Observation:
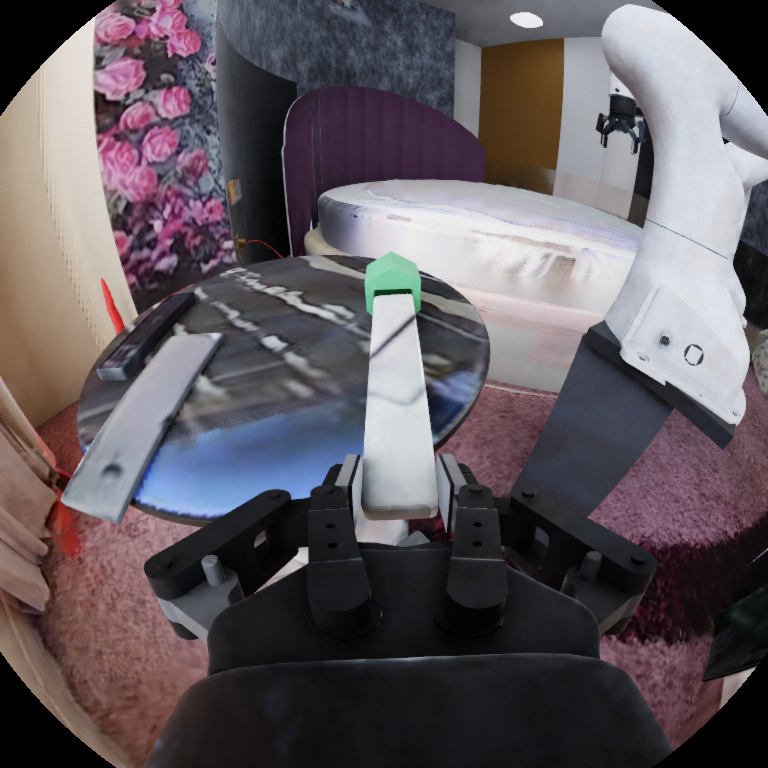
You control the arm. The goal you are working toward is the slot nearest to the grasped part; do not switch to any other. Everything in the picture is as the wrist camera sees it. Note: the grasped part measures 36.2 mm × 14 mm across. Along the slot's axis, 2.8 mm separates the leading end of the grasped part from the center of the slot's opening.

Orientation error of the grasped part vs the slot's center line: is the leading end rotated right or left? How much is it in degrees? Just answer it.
right, 1°
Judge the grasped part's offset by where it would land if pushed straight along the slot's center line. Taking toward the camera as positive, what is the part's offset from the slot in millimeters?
-2.7 mm
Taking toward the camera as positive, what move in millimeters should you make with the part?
2.7 mm
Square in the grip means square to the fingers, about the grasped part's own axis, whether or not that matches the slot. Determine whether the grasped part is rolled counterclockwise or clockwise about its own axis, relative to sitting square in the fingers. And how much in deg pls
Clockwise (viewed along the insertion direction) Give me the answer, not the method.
counterclockwise, 4°
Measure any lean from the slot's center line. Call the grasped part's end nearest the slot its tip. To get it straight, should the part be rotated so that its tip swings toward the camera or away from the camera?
Away from the camera
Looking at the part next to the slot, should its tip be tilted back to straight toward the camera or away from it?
Its tip should be tilted back away from the camera.
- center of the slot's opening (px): (393, 296)
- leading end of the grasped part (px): (393, 300)
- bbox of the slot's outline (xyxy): [373, 288, 413, 304]
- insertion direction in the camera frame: [0.00, -0.64, 0.77]
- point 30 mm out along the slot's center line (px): (394, 310)
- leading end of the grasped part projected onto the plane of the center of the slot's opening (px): (393, 299)
